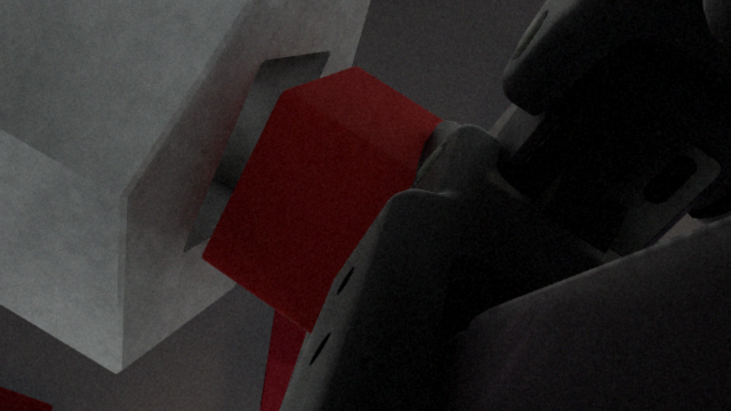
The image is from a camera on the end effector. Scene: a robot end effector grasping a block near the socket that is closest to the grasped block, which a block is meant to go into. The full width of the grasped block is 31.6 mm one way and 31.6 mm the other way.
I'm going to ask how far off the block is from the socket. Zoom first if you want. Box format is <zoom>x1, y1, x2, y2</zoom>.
<zoom>80, 0, 430, 350</zoom>
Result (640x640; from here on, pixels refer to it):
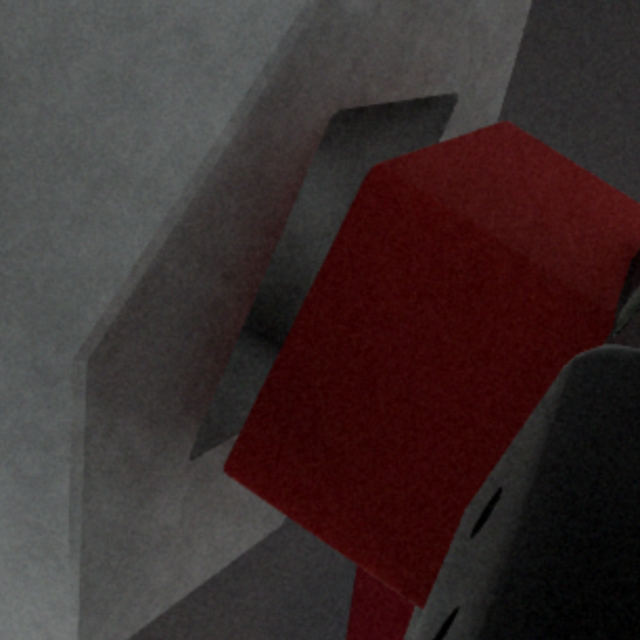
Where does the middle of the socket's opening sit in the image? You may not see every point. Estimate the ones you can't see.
(333, 264)
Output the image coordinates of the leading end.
(371, 286)
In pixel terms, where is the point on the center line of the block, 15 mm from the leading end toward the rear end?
(507, 376)
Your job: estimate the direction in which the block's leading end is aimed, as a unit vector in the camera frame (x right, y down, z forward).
[-0.83, -0.54, 0.15]
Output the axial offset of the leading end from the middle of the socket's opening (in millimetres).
5.2 mm
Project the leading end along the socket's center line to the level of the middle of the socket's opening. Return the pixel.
(321, 259)
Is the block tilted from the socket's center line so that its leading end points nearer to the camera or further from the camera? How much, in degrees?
Further, 1 degree
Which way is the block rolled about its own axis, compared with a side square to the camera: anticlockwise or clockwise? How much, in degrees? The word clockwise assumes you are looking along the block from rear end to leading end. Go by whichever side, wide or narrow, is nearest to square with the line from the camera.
Anticlockwise, 24 degrees
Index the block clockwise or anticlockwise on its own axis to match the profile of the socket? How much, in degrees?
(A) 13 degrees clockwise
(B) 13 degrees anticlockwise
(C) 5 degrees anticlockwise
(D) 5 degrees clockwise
D
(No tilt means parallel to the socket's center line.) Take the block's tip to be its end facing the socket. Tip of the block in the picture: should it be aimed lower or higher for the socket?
lower
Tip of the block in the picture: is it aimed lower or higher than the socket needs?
higher
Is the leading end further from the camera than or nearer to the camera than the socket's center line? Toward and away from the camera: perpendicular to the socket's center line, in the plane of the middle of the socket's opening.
Nearer
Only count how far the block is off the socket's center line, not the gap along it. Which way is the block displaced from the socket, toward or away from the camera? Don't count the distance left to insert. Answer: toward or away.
toward
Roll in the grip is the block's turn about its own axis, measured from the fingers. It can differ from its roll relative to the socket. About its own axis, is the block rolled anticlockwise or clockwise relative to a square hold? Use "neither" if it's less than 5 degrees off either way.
Anticlockwise
